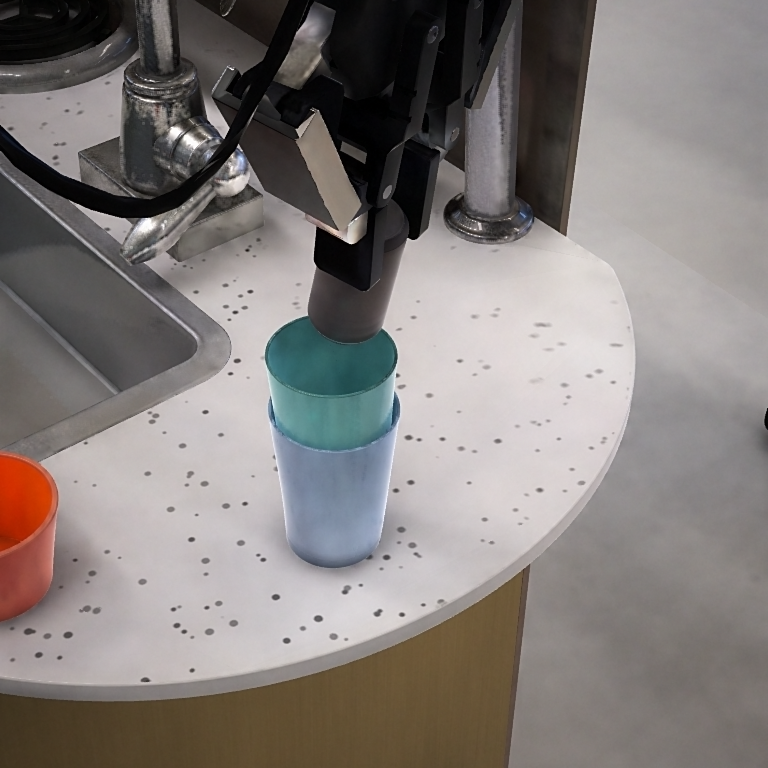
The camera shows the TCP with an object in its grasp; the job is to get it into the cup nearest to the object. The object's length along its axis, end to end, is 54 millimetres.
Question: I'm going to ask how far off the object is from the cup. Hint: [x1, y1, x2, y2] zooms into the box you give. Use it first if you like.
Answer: [180, 180, 440, 440]
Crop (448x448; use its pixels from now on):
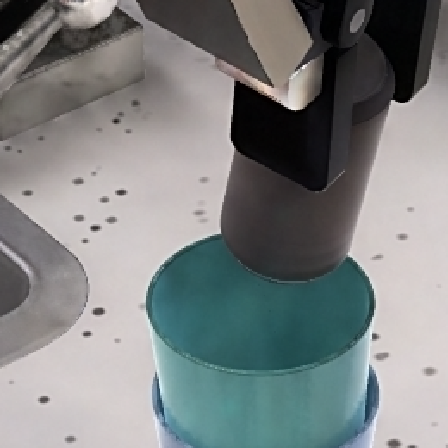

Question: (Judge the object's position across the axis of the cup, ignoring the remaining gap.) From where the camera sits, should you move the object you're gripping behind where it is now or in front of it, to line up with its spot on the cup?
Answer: In front

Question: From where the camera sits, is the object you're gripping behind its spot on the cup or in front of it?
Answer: Behind

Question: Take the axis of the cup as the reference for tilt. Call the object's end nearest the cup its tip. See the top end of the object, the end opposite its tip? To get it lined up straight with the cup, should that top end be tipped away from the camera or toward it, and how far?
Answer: Away from the camera, 12 degrees.

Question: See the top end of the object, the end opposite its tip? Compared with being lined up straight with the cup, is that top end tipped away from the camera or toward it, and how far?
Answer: Toward the camera, 12 degrees.

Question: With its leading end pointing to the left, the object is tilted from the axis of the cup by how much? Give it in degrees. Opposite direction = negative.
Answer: 9

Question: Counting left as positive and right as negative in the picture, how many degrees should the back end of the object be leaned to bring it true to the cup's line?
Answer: 9°

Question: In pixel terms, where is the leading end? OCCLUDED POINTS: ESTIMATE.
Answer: (283, 241)

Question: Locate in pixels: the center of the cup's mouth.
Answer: (261, 300)

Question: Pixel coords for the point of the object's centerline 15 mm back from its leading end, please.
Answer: (294, 193)

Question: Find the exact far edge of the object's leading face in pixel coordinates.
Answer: (284, 196)

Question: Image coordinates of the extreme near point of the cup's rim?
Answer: (261, 371)

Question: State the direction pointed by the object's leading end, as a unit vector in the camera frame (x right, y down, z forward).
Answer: [-0.18, 0.62, 0.77]

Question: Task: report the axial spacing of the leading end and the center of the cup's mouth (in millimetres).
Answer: 9.5 mm

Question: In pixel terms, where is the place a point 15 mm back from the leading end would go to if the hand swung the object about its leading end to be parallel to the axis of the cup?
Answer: (283, 182)

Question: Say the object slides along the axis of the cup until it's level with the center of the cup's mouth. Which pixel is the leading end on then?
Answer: (283, 276)
